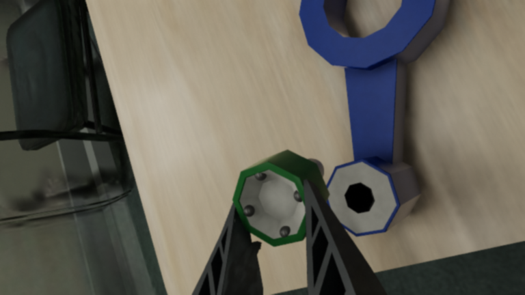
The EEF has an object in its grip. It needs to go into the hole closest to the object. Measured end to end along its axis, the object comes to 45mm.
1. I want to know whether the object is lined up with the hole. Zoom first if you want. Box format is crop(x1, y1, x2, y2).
crop(210, 60, 400, 250)
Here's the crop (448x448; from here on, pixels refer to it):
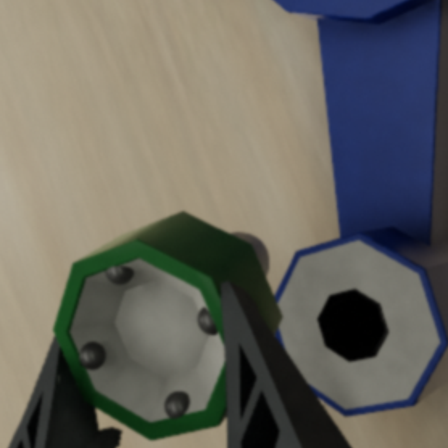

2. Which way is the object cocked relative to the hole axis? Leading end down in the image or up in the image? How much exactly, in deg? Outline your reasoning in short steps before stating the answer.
Leading end at (245, 256)
30 mm back along its center line: (183, 309)
If it were straight, that would be at (158, 271)
The difference has a component of 42.7 px down in the image
At about 6.08 px/mm, that's 42.7 / 6.08 = 7.0 mm
Its tail end leans asin(7.0 / 30) = 13° that way, so its leading end points up in the image
=> Up, 13°

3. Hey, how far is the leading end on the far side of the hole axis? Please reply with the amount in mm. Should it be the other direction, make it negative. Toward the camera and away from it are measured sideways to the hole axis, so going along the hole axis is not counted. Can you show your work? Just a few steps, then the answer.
Leading end at (245, 256), hole at (352, 325)
Gap along the axis ≈ 21.4 mm
Pushed straight in, it lands at (293, 247)
Its miss has a component of 32.4 px away from the camera
Scale that way ≈ 4.39 px/mm
Offset = 32.4 / 4.39 = 7.4 mm
=> 7.4

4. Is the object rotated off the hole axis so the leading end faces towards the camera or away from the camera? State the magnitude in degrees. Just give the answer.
Away, 4°
